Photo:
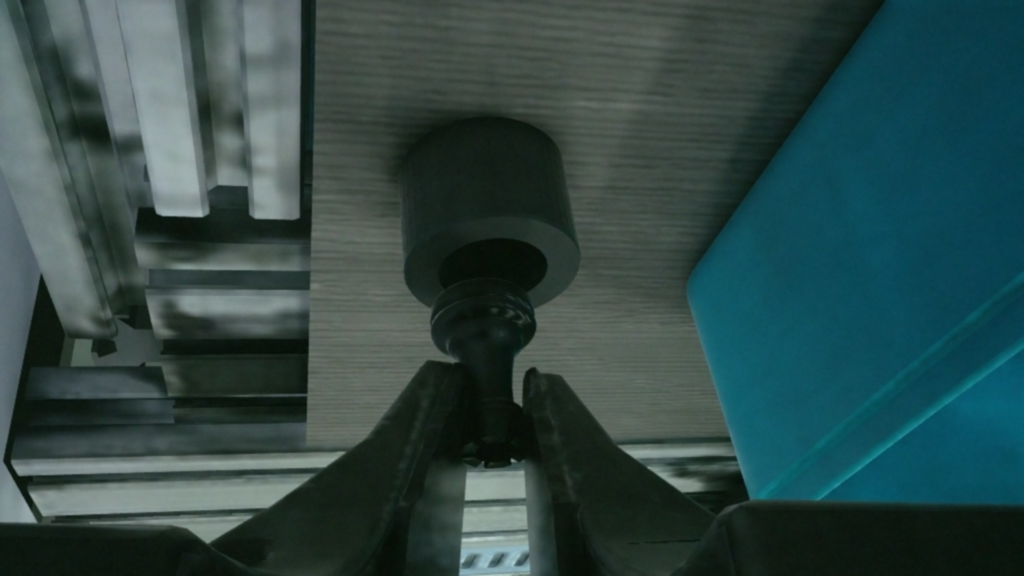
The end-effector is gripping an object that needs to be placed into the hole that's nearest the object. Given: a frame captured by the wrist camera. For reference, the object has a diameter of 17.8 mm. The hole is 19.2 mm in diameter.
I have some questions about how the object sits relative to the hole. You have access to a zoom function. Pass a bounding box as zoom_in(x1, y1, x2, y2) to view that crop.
zoom_in(290, 226, 640, 576)
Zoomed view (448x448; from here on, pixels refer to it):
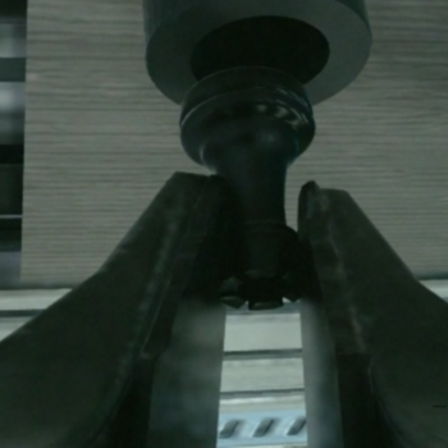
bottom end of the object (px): (244, 104)
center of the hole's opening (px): (260, 58)
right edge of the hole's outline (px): (329, 50)
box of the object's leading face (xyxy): [179, 64, 309, 141]
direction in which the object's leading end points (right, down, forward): [-0.10, -0.80, 0.60]
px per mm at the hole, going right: 7.3
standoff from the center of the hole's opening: 7.7 mm
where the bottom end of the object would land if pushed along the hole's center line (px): (239, 57)
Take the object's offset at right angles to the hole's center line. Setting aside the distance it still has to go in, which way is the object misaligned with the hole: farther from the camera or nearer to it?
Nearer
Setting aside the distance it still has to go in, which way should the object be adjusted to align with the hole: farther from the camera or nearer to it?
Farther
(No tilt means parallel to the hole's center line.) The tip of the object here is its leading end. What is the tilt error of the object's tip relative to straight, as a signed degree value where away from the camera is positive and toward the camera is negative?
+2.8°
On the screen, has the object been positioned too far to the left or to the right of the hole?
It has been positioned too far to the left.
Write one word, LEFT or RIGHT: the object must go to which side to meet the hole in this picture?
RIGHT
